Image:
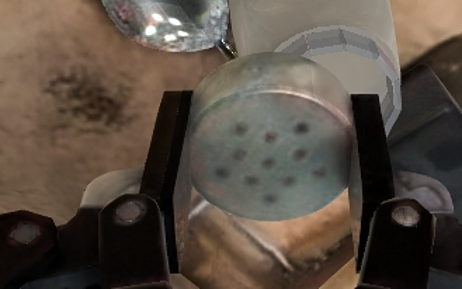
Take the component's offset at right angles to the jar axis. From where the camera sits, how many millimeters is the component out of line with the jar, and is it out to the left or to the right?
16 mm, to the left

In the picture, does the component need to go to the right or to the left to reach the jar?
It needs to go to the right.

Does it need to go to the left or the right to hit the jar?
right

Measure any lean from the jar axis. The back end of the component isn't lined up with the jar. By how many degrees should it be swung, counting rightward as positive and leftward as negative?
+6°

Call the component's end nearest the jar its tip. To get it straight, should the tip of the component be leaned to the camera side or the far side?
Lean it 2° to the far side.

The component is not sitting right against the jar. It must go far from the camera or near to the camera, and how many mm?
Far from the camera, by 4 mm.
